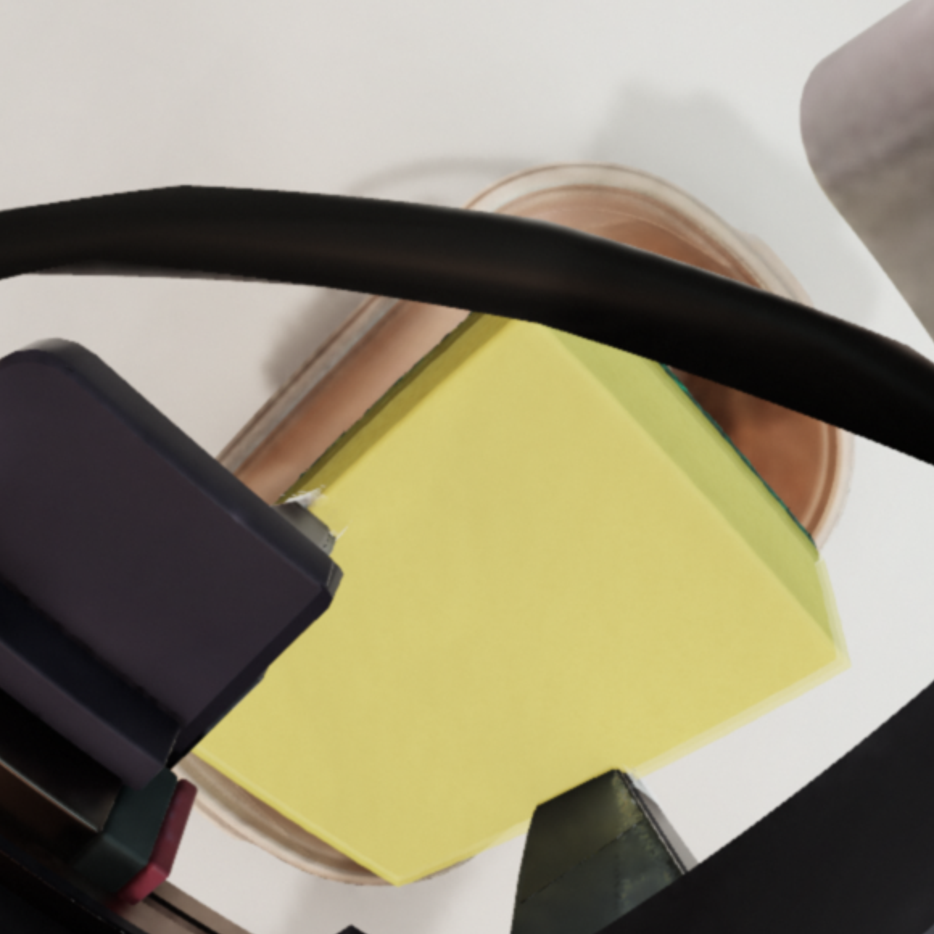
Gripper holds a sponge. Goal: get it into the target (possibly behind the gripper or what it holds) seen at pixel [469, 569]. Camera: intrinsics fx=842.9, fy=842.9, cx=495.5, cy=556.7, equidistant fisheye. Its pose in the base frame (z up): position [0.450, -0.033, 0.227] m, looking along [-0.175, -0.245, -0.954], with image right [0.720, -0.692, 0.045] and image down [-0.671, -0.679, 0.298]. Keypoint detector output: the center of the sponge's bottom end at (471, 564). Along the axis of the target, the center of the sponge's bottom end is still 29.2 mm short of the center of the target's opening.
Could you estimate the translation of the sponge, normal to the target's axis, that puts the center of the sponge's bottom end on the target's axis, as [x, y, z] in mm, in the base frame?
[-7.5, -7.5, 0.0]
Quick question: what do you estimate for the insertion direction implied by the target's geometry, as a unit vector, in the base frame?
[0.00, 0.00, -1.00]
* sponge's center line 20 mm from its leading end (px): (452, 637)
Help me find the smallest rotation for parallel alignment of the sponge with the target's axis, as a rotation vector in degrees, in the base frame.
[-7, 21, 0]
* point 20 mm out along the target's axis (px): (470, 601)
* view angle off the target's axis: 18.2°
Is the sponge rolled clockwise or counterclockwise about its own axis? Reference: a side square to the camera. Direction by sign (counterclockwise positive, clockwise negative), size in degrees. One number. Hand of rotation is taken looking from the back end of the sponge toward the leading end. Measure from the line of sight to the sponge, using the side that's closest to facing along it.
-32.1
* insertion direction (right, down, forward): [-0.04, -0.30, 0.95]
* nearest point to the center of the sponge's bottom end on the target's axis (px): (471, 618)
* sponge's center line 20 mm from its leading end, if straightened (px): (474, 602)
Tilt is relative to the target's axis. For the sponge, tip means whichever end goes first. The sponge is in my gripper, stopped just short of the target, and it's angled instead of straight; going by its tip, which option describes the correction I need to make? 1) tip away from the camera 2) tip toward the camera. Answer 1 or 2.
1
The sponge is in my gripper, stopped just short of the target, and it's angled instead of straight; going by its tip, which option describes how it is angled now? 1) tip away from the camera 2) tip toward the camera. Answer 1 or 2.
2
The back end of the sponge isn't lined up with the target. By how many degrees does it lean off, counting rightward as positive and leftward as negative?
-11.1°
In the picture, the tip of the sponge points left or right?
right
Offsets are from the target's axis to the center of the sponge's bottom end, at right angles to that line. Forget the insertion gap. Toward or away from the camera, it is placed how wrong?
Too much toward the camera
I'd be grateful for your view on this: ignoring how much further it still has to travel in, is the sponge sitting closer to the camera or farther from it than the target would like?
closer
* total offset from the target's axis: 10.6 mm
